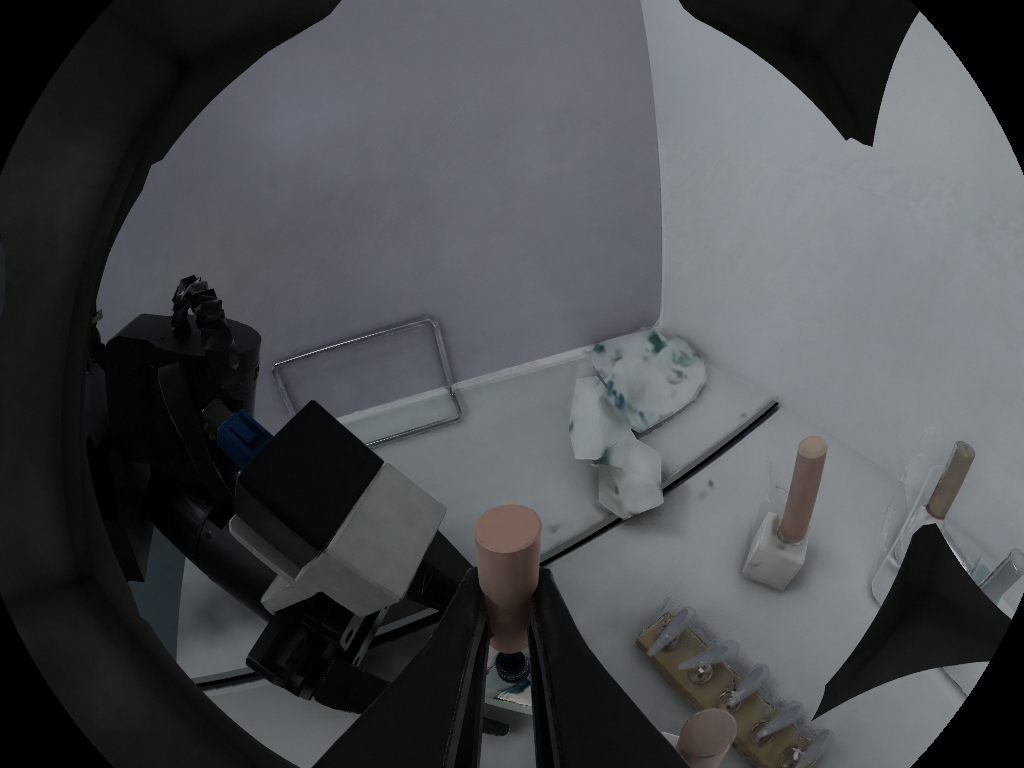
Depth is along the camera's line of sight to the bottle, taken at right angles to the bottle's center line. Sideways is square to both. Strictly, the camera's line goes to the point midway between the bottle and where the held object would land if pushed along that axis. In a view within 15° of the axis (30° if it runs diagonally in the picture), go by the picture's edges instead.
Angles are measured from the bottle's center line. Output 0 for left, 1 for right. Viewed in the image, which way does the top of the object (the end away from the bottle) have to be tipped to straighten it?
0

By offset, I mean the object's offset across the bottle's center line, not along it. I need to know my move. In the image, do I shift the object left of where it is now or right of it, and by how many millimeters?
Left of it, 1.0 mm

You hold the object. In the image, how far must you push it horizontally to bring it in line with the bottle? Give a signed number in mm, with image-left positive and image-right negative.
+1.0 mm

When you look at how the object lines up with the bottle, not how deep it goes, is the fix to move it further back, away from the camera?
No

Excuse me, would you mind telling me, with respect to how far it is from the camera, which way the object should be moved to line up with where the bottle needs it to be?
Nearer the camera

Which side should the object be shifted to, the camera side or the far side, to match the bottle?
The camera side, 1.8 mm.
